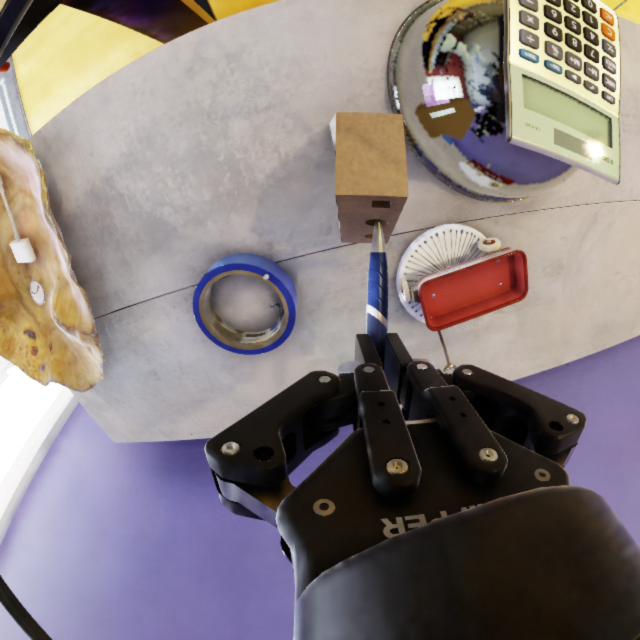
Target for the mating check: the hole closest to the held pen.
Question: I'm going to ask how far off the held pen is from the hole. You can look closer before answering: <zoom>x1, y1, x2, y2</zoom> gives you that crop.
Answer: <zoom>330, 180, 430, 280</zoom>
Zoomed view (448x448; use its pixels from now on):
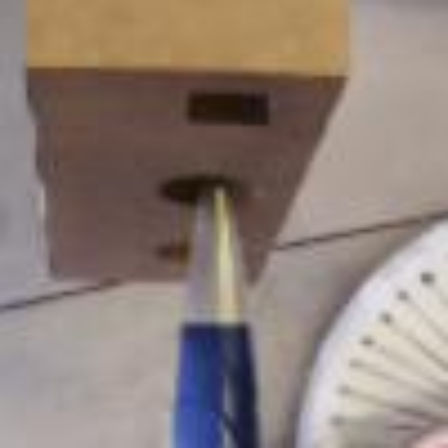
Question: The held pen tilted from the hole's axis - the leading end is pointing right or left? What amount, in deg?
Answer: 0°
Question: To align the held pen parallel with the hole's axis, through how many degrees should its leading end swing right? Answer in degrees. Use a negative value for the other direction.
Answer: 0
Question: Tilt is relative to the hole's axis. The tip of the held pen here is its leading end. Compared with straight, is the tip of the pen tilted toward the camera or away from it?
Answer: The tip is tilted 12° toward the camera.
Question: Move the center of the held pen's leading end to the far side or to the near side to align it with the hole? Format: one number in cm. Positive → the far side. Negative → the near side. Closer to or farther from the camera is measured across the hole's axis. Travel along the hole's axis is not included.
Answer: +0.5
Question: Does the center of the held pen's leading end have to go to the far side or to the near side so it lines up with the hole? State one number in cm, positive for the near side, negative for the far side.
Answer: -0.5
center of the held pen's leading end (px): [215, 189]
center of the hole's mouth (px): [210, 192]
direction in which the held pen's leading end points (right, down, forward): [-0.01, -0.98, -0.20]
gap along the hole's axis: 0.1 cm
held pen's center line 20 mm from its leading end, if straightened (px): [215, 359]
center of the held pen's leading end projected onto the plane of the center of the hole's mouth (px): [214, 178]
